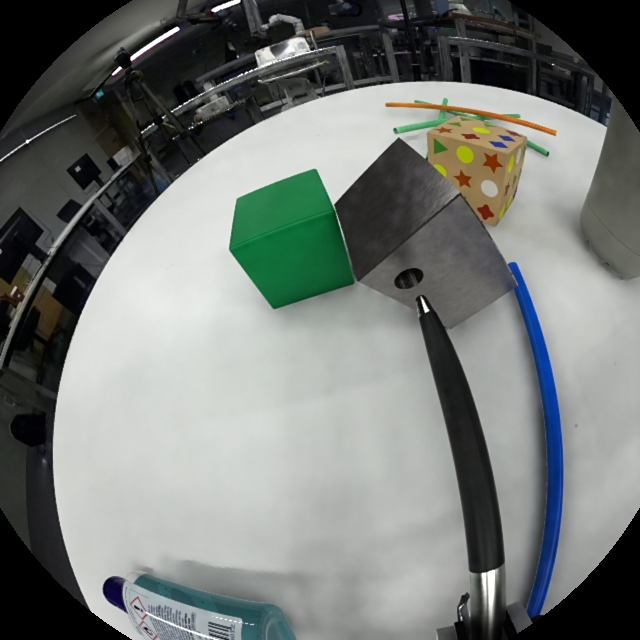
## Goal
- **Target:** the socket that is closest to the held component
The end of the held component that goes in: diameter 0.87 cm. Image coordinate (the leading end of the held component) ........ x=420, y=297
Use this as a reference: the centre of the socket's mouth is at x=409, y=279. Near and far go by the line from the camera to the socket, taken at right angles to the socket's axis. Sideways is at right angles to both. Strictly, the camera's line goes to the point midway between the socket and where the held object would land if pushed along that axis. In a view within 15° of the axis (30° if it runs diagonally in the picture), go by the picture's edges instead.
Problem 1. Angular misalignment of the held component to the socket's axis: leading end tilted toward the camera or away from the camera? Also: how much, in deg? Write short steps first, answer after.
Leading end at x=420, y=297
50 mm back along its center line: x=473, y=467
If it were straight, that would be at x=473, y=467
The difference has a component of 0.4 px toward the camera
At about 0.48 px/mm, that's 0.4 / 0.48 = 0.8 mm
Its back end leans asin(0.8 / 50) = 1° that way, so its leading end points away from the camera
Final answer: Away, 1°
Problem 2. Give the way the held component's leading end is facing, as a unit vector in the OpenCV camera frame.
[-0.11, -0.82, 0.56]
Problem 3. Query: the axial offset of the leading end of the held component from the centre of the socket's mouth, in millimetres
6.8 mm
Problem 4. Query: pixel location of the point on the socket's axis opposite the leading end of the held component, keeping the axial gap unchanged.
x=416, y=296
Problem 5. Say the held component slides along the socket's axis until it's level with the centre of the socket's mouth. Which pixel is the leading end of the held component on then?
x=412, y=280
